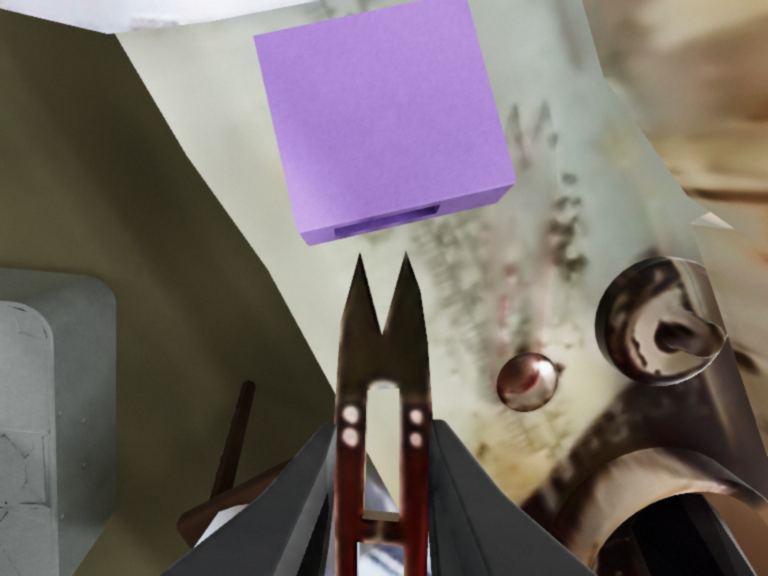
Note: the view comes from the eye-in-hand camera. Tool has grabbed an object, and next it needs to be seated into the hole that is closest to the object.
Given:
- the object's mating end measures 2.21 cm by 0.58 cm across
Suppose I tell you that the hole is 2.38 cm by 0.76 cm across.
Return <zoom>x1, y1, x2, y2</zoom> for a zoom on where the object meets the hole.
<zoom>160, 106, 630, 576</zoom>
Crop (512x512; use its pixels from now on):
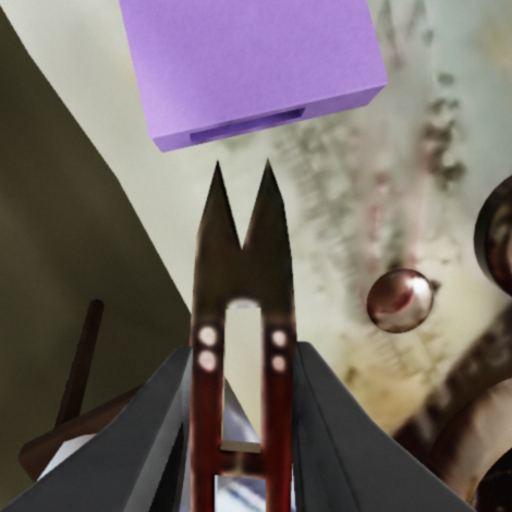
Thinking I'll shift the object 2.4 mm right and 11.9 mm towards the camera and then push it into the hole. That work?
No. Swing the object's tail end 14 degrees right and 2 degrees away from the camera, pivoting on its leading end. Twist it 3 degrees clockwise, as seen from its tail end. Then make that move, and slide it straight in.
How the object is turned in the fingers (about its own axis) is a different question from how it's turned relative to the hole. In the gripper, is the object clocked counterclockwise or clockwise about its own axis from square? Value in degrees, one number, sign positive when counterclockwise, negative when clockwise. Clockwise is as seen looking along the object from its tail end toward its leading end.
2
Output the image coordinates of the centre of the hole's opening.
[246, 125]
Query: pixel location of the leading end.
[243, 159]
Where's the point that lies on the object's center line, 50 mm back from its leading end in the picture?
[241, 388]
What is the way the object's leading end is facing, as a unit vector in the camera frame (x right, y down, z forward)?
[0.01, -0.99, 0.12]
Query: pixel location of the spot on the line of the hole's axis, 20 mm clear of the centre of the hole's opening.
[270, 220]
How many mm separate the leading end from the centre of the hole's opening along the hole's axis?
4.7 mm
